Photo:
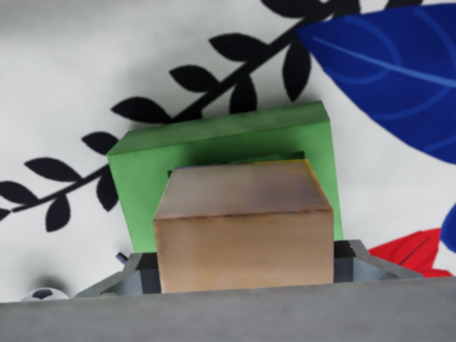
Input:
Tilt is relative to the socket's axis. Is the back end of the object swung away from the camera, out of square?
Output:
No

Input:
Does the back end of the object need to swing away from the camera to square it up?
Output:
Yes

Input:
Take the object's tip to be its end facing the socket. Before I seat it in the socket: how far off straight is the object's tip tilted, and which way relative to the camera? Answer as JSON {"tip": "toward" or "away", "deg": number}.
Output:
{"tip": "away", "deg": 4}

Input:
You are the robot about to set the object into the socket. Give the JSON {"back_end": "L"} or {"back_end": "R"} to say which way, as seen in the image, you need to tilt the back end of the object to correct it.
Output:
{"back_end": "L"}

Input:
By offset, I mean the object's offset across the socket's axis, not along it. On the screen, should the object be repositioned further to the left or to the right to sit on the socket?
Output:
It should be repositioned further to the right.

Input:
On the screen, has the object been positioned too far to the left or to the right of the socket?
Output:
It has been positioned too far to the left.

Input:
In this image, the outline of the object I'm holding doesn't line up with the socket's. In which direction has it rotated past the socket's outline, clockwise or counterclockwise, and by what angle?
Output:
Clockwise, 7°.

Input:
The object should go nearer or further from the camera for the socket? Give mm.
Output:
Further, 2.6 mm.
